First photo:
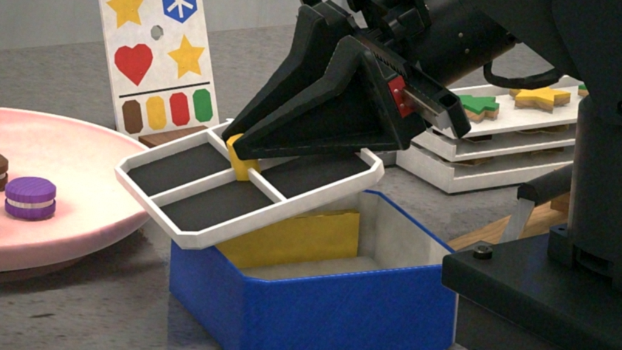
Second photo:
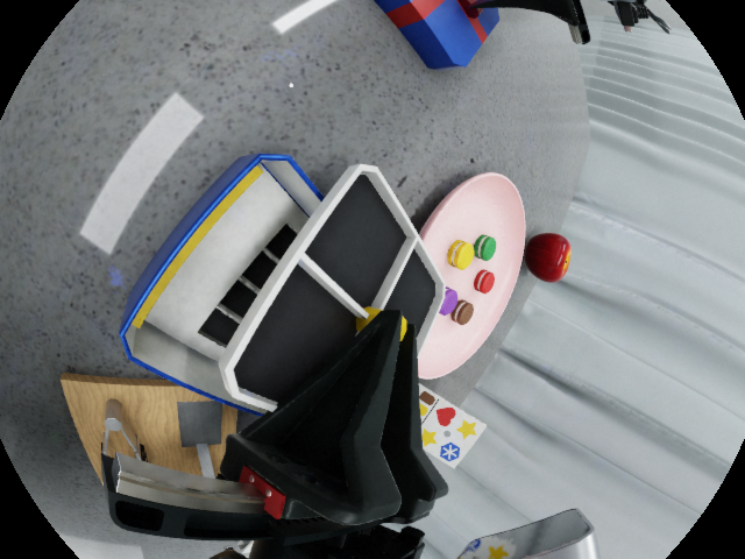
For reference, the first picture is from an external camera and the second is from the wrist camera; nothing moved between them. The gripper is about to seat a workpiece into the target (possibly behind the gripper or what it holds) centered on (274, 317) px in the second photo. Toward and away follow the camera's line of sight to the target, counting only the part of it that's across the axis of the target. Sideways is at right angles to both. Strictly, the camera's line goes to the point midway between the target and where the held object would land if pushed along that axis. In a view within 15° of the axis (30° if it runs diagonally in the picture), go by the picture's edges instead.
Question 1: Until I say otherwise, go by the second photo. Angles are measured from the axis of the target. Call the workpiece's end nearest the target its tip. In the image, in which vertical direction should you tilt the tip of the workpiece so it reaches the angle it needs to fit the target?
Up
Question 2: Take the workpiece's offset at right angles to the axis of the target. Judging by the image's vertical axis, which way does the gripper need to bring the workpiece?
Down
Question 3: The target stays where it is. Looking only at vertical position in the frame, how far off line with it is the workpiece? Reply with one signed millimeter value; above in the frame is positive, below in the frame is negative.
+29.9 mm
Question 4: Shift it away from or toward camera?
Toward
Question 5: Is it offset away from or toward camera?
Away
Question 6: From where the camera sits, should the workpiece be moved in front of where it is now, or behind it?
in front
